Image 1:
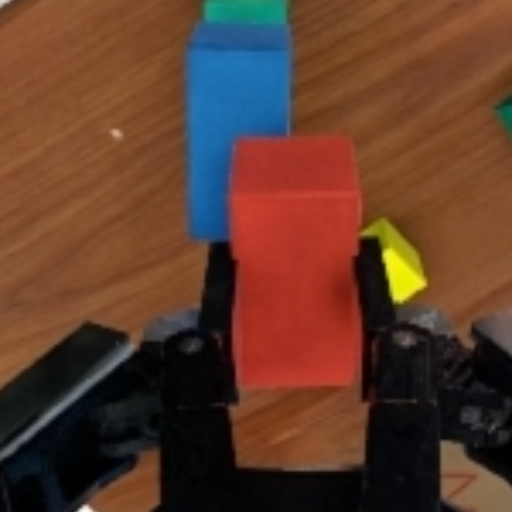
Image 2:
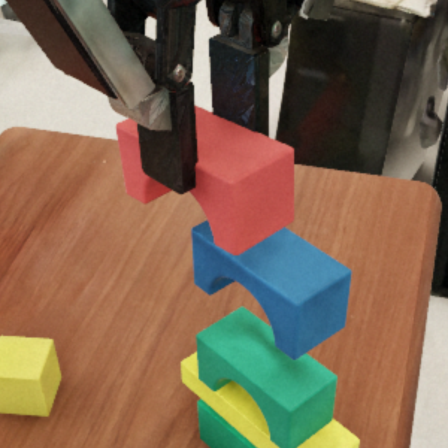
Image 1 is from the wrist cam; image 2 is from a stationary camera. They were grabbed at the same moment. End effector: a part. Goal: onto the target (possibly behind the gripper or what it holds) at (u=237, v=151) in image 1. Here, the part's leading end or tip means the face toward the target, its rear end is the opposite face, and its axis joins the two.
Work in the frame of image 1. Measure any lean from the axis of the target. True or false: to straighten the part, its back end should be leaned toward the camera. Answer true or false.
true

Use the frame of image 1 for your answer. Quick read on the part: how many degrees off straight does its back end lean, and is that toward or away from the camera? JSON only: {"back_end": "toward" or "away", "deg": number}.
{"back_end": "away", "deg": 3}

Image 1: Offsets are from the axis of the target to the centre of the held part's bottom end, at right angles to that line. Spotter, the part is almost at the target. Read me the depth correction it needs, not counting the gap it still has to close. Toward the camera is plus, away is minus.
+16 mm

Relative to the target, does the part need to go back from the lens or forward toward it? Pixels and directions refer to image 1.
Forward toward the lens, 16 mm.

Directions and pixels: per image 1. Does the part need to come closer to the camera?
Yes.

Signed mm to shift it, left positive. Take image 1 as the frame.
17 mm

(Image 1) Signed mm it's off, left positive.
-17 mm

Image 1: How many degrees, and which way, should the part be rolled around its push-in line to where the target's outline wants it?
3° clockwise.

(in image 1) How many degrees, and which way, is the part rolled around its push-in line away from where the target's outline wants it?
3° counterclockwise.

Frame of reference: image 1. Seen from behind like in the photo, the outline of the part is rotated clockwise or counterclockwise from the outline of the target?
counterclockwise
